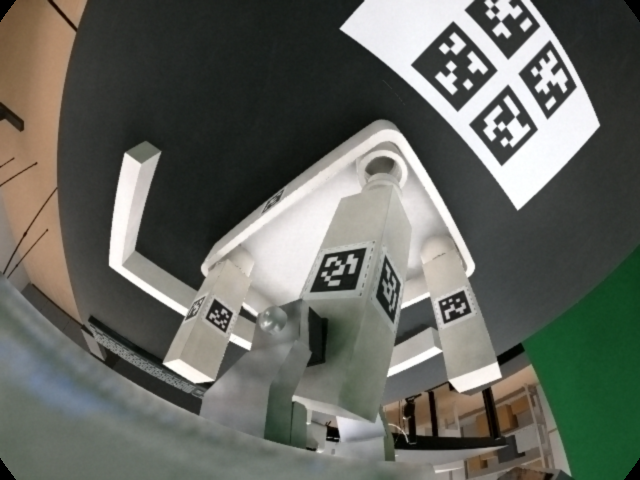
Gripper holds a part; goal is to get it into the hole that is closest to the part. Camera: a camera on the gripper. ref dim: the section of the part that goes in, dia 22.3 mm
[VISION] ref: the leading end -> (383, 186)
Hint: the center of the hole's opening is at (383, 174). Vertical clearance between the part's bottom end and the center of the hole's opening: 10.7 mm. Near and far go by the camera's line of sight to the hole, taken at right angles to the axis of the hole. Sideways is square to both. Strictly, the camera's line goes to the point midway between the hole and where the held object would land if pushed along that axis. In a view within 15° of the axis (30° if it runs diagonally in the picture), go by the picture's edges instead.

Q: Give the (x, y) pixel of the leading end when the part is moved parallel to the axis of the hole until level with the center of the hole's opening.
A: (381, 179)
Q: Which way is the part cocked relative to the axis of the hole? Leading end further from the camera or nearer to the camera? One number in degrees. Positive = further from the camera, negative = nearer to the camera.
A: -6
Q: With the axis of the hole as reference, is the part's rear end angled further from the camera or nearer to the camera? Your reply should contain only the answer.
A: Further
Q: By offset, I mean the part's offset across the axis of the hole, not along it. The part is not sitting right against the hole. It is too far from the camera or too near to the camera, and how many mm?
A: Too far from the camera, by 3.1 mm.
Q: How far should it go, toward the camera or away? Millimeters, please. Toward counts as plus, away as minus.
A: +3.1 mm
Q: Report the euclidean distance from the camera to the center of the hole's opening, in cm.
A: 17.3 cm
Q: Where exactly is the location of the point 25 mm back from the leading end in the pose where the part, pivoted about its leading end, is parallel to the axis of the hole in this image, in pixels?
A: (388, 206)
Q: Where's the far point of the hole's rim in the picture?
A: (387, 190)
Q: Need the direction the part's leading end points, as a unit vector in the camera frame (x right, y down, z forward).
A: [0.31, -0.71, 0.63]
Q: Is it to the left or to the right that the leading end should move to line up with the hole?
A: Right
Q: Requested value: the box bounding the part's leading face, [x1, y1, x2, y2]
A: [367, 172, 400, 199]
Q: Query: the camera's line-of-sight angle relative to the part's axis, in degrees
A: 35 degrees
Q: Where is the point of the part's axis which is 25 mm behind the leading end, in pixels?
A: (377, 212)
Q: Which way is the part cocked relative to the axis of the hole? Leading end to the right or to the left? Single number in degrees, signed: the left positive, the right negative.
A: -16
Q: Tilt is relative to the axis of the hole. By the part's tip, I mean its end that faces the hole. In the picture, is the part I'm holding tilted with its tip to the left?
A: No
